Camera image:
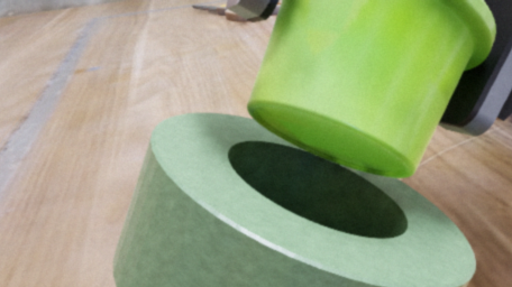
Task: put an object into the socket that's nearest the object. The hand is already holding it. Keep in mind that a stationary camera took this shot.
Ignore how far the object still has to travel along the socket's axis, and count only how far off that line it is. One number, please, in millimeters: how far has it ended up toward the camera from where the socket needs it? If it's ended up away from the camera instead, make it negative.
+7.4 mm
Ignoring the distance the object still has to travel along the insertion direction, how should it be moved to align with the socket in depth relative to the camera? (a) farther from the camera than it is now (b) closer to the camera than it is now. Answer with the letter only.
a
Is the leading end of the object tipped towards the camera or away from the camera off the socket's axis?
towards
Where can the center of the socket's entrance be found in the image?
[319, 185]
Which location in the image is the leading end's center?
[328, 143]
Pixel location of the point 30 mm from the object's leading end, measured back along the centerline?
[377, 24]
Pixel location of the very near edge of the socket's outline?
[305, 218]
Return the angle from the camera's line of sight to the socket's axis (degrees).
71°
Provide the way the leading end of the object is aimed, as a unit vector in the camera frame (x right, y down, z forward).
[-0.38, 0.92, -0.10]
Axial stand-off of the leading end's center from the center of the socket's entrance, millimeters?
12.4 mm
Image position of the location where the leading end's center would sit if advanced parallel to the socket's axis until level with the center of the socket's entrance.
[307, 191]
